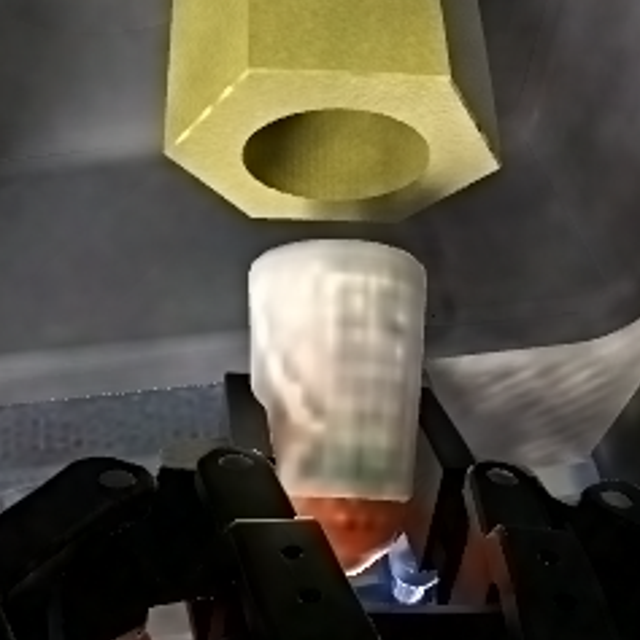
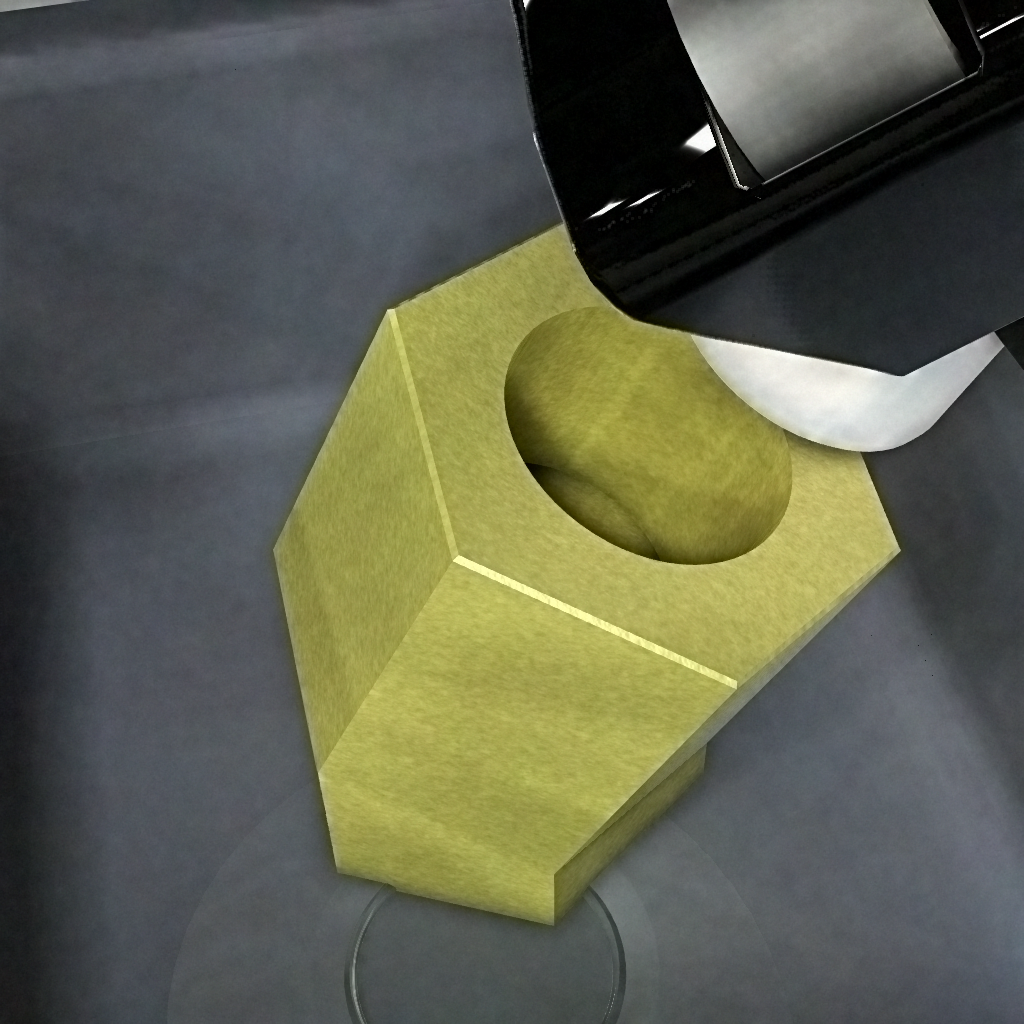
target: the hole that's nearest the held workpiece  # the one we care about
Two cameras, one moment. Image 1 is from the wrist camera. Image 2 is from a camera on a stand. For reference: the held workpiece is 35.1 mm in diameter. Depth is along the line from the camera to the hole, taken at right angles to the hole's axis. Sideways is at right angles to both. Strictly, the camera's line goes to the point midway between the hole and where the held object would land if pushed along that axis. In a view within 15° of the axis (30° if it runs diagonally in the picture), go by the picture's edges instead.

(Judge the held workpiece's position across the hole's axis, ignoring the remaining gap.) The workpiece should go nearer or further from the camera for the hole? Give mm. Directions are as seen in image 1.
Nearer, 11 mm.
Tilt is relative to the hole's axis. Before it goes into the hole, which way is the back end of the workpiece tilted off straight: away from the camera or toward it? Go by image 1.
The back end is tilted 4° away from the camera.
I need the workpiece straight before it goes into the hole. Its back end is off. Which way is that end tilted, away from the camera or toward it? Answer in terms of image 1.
Away from the camera.
